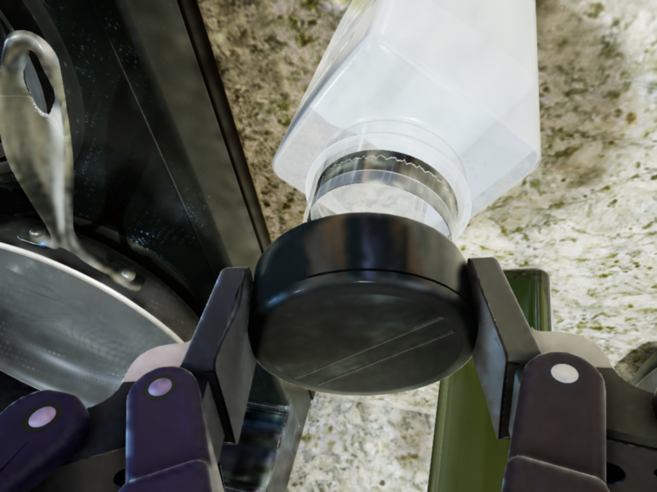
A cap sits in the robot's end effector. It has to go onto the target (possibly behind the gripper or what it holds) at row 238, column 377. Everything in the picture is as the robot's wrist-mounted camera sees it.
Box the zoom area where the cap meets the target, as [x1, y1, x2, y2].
[210, 20, 610, 420]
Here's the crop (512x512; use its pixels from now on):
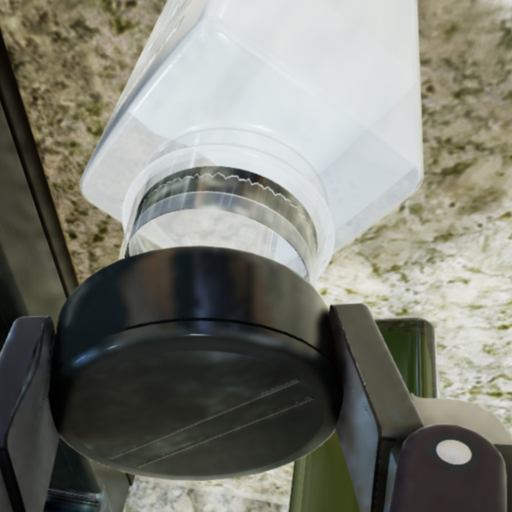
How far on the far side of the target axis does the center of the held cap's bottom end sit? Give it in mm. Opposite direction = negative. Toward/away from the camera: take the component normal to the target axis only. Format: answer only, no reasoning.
-13.8
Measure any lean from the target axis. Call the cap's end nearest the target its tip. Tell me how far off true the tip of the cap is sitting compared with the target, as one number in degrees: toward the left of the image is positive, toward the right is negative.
13°
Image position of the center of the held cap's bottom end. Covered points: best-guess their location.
[192, 336]
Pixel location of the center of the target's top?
[213, 279]
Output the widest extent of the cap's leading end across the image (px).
272 px
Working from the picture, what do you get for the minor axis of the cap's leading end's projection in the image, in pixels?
161 px
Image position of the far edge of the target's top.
[199, 337]
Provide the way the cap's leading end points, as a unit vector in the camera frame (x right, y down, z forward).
[0.02, -0.77, 0.64]
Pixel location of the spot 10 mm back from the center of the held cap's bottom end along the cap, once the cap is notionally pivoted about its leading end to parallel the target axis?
[182, 376]
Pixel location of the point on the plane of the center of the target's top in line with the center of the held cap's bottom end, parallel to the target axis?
[217, 239]
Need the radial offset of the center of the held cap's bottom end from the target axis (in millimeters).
13.9 mm
